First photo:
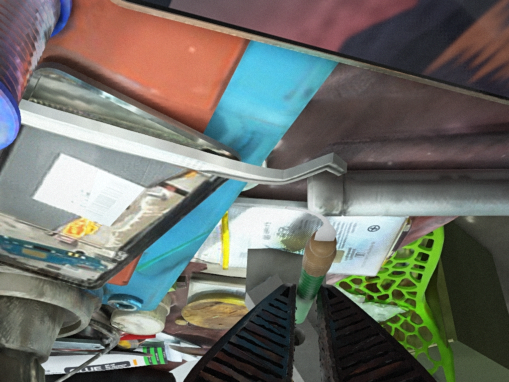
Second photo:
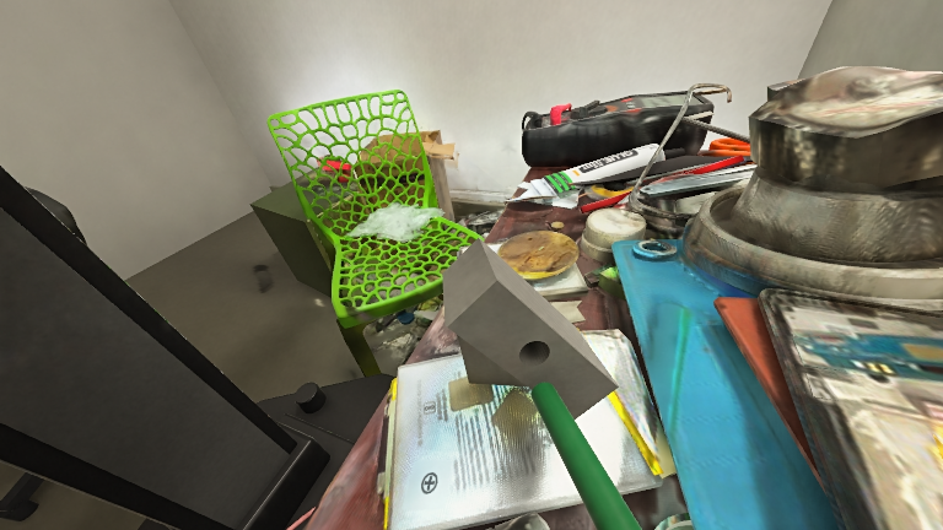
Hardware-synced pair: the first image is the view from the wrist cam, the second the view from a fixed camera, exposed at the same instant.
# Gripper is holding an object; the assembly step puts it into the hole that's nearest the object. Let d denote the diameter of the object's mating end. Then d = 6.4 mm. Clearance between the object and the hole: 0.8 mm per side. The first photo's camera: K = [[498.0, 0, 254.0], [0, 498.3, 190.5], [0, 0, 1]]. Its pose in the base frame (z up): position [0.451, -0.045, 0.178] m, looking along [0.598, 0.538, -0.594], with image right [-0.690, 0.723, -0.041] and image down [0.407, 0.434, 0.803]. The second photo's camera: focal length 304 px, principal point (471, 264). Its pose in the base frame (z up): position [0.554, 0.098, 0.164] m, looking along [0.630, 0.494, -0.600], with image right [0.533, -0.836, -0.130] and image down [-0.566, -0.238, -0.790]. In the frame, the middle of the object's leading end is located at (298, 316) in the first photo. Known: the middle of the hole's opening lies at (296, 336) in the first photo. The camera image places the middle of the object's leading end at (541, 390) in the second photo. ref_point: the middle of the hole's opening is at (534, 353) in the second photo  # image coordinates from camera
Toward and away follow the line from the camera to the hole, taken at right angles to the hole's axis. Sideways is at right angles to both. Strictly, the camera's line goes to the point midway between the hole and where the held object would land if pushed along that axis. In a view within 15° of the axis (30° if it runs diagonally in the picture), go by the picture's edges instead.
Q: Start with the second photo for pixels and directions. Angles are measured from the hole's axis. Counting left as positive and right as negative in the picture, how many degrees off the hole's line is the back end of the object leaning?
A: -5°

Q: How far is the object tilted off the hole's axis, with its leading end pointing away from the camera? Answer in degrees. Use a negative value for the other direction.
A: 2

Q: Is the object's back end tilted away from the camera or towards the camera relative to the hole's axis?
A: towards

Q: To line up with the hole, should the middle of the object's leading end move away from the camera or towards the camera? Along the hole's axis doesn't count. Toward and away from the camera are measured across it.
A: towards

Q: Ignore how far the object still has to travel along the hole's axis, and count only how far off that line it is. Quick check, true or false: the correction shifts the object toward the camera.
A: True
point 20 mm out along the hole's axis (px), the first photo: (302, 329)
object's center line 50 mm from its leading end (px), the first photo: (303, 300)
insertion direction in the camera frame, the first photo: [-0.04, 0.40, 0.92]
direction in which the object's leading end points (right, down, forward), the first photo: [0.04, 0.35, 0.93]
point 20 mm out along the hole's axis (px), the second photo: (564, 420)
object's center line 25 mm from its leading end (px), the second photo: (597, 490)
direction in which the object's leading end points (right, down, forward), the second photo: [-0.18, -0.33, 0.93]
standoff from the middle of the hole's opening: 4.9 mm
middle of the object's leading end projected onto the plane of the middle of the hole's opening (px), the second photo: (536, 376)
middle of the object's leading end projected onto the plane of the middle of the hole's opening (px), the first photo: (297, 318)
